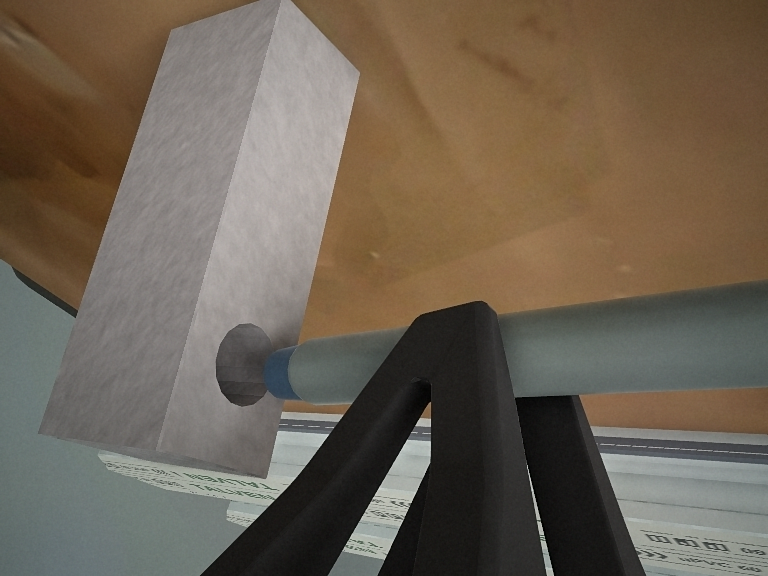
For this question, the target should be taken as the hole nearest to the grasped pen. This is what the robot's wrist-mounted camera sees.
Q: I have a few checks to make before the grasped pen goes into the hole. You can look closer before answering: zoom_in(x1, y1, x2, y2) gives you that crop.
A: zoom_in(140, 170, 490, 520)
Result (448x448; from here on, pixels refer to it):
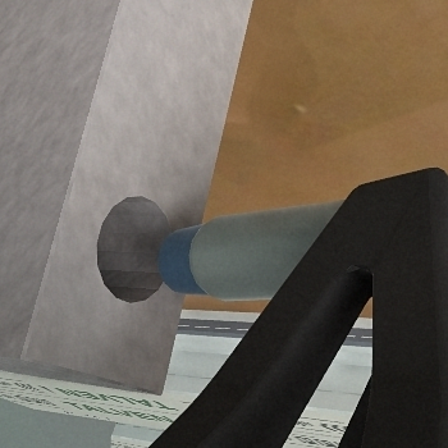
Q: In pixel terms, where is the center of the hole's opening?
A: [136, 249]
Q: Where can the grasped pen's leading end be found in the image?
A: [184, 261]
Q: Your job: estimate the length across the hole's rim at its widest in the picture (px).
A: 108 px
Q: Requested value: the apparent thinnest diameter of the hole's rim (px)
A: 75 px
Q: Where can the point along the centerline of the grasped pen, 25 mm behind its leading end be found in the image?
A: [287, 252]
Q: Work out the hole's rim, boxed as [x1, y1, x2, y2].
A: [96, 196, 172, 303]
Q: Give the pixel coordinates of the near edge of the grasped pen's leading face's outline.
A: [157, 260]
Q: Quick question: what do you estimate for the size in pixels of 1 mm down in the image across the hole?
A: 5.9
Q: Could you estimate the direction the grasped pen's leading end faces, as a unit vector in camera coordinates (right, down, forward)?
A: [-0.70, 0.13, 0.70]
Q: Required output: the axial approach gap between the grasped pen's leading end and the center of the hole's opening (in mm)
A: 9.0 mm
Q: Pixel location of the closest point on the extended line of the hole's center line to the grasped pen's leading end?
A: [175, 250]
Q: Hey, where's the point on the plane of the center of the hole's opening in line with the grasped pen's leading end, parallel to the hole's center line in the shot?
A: [145, 259]
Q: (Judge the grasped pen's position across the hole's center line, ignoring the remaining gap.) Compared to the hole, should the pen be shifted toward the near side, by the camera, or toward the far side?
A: Toward the near side, 2.3 mm.
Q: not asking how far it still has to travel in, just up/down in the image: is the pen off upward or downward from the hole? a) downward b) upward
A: a
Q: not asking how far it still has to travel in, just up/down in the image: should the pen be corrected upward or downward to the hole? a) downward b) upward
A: b
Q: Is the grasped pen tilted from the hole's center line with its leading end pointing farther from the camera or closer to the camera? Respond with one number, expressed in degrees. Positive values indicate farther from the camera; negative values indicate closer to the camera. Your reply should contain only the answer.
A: 11.2
